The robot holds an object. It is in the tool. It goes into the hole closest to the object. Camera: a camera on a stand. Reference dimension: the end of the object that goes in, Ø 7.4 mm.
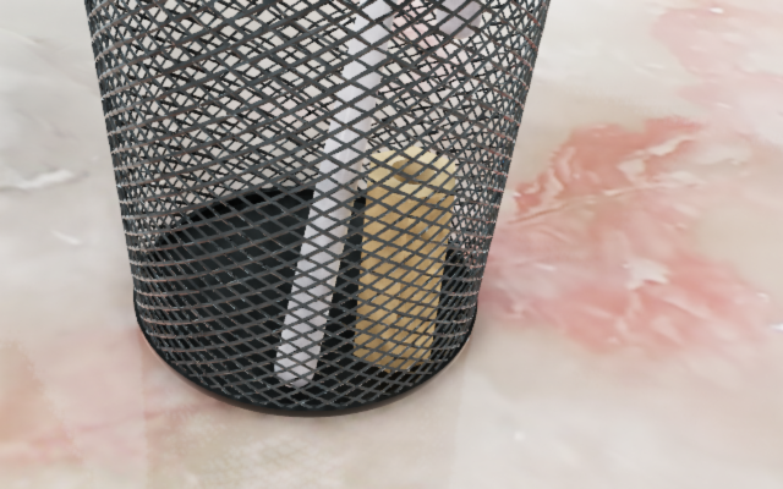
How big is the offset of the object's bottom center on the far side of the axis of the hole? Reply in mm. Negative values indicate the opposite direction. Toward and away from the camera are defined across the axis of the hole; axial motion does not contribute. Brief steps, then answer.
Bottom at (458, 37), hole at (412, 171)
Gap along the axis ≈ 28.0 mm
Pushed straight in, it lands at (438, 176)
Its miss has a component of 1.8 px towards the camera
Scale that way ≈ 2.97 px/mm
Offset = 1.8 / 2.97 = 0.6 mm
So: -0.6

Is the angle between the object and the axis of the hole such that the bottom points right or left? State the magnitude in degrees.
Right, 6 degrees

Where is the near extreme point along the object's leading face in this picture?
(457, 45)

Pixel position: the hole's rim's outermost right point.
(435, 174)

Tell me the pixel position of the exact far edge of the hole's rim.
(414, 159)

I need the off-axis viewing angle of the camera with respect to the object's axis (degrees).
64 degrees

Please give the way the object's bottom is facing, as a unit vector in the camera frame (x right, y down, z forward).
[0.01, 0.78, 0.62]
